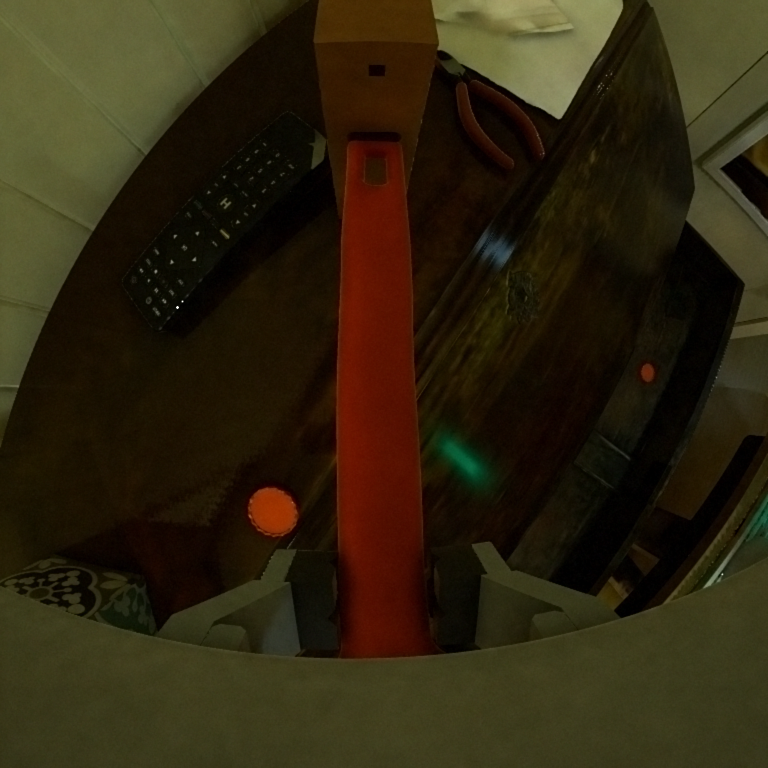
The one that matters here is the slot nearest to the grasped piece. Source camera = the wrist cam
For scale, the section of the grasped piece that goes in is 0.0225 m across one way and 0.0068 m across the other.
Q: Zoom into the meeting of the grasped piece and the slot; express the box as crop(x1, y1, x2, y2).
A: crop(240, 70, 520, 350)
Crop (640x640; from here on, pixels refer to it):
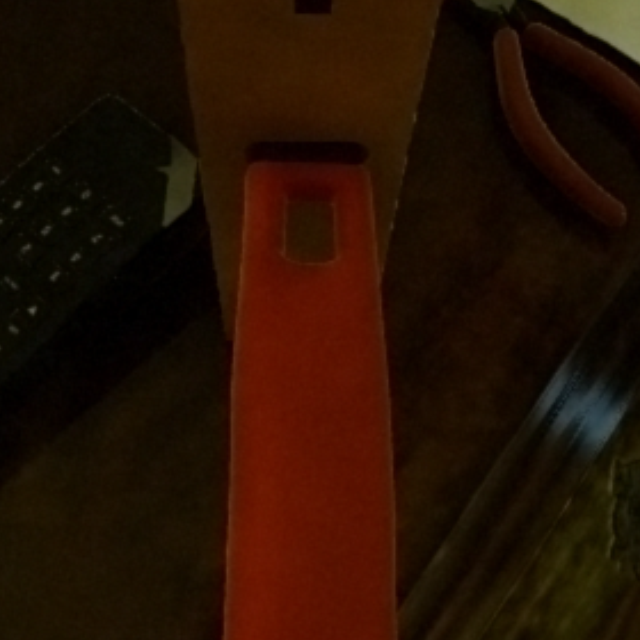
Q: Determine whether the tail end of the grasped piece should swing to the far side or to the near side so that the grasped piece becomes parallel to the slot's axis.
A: Far side
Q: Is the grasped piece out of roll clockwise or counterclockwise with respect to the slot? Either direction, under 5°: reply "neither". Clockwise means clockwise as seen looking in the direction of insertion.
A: neither
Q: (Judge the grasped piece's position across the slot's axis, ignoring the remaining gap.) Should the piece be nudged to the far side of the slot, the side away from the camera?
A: Yes
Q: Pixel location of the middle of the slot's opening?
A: (306, 153)
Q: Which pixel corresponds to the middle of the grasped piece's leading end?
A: (308, 171)
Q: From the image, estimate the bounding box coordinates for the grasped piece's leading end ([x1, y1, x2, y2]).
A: [247, 157, 368, 185]
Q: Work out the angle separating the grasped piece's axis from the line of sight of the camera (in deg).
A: 32
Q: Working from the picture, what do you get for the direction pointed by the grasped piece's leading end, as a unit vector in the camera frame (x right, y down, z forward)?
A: [-0.03, -0.92, 0.40]
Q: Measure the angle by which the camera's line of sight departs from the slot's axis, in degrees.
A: 53
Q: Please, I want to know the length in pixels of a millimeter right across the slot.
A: 5.3
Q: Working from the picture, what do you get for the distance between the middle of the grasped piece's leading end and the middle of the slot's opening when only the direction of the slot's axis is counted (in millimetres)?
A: 8
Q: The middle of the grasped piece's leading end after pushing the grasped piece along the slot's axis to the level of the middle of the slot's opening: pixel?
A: (307, 140)
